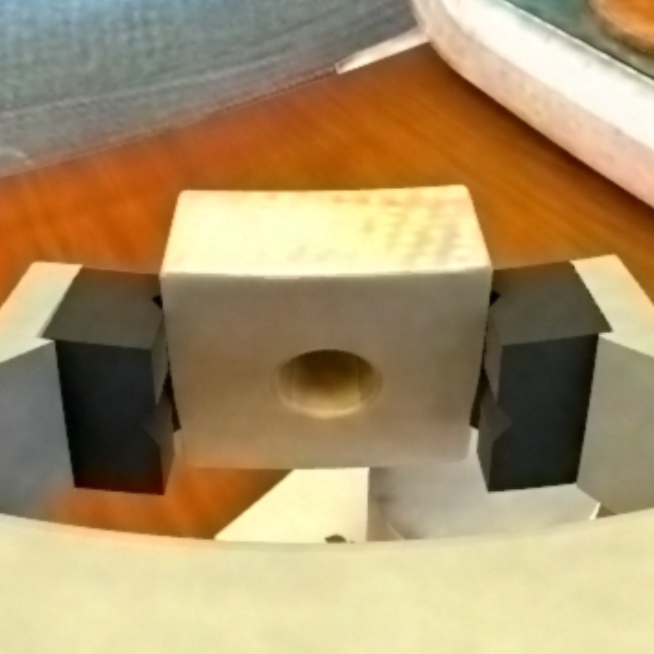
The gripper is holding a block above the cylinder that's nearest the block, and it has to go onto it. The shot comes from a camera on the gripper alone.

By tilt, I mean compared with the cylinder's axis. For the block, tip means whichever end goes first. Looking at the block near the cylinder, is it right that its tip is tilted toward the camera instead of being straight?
Yes
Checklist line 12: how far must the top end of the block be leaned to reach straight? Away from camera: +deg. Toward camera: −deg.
-8°
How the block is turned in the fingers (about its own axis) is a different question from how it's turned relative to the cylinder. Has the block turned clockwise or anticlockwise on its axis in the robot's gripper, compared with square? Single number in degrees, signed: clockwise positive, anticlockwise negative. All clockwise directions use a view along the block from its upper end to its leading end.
-1
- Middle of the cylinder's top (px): (489, 468)
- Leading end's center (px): (324, 424)
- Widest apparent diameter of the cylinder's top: 240 px
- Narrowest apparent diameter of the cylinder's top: 185 px
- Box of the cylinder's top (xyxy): [368, 380, 608, 567]
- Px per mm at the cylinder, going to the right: 8.3
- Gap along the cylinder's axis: 13.8 mm
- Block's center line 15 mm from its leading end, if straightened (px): (321, 347)
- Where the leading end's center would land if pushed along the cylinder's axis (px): (326, 479)
